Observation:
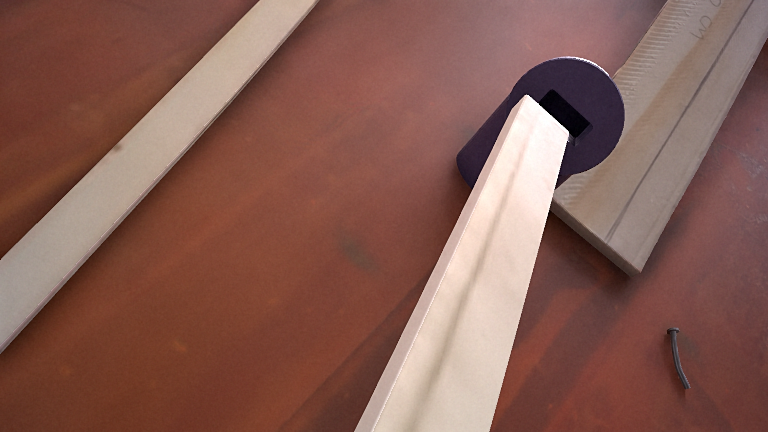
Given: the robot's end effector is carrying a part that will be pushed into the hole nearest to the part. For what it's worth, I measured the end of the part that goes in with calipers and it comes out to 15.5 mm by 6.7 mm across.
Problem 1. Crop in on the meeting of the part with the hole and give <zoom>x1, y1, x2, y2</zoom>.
<zoom>450, 60, 610, 220</zoom>
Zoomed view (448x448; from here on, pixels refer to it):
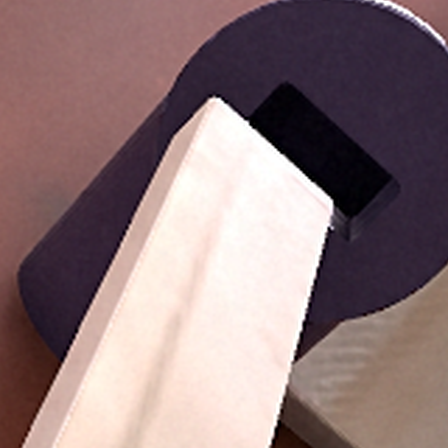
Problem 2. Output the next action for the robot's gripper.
Tilt the part's rear end 3.0° right and 11.8° toward the top of the picture, pivoting on its leading end. Move the part 0.0054 m right and 0.0012 m toward the bottom of the picture. Then push it straight in.
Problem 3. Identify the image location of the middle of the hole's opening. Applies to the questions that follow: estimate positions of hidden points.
(317, 161)
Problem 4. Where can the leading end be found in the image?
(253, 170)
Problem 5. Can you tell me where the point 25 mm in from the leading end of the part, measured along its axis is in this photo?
(220, 259)
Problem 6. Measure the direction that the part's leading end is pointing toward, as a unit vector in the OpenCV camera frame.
[0.29, -0.40, 0.87]
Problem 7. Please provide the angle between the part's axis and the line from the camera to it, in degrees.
18.2
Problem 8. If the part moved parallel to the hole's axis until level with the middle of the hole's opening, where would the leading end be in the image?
(264, 149)
